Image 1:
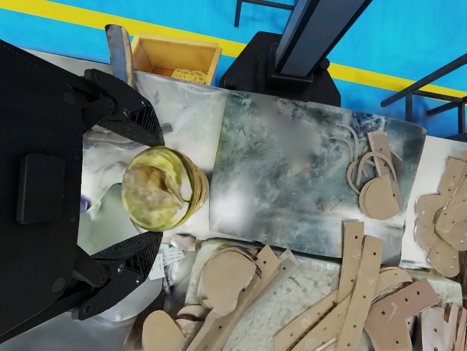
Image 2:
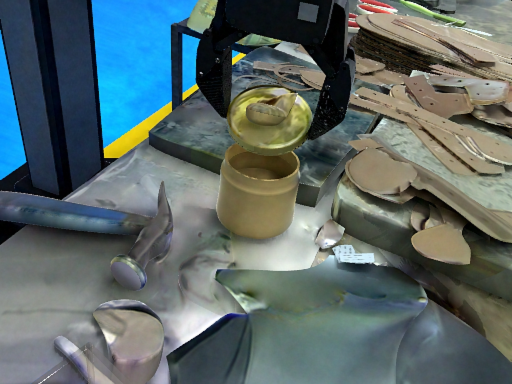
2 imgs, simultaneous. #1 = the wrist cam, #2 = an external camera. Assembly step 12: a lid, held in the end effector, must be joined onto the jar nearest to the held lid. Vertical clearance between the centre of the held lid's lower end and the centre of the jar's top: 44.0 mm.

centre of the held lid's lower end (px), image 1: x=162, y=188
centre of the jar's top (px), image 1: x=172, y=188
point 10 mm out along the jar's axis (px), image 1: x=170, y=187
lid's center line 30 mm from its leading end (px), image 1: x=140, y=188
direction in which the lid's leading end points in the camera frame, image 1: [0.25, 0.07, 0.96]
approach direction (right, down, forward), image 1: [-0.10, 0.08, 0.99]
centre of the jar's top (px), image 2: x=262, y=158
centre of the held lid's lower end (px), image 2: x=269, y=121
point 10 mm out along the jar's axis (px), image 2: x=263, y=150
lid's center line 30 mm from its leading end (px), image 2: x=270, y=100
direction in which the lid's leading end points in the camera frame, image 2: [-0.03, 0.54, 0.84]
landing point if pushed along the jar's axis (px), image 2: x=263, y=158
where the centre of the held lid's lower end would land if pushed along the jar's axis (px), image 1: x=172, y=188
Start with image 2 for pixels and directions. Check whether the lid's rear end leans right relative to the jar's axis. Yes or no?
no
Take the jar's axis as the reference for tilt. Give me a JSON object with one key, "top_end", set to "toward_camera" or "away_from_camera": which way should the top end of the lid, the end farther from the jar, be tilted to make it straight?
{"top_end": "away_from_camera"}
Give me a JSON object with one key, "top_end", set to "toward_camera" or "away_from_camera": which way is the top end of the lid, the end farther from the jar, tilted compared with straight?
{"top_end": "toward_camera"}
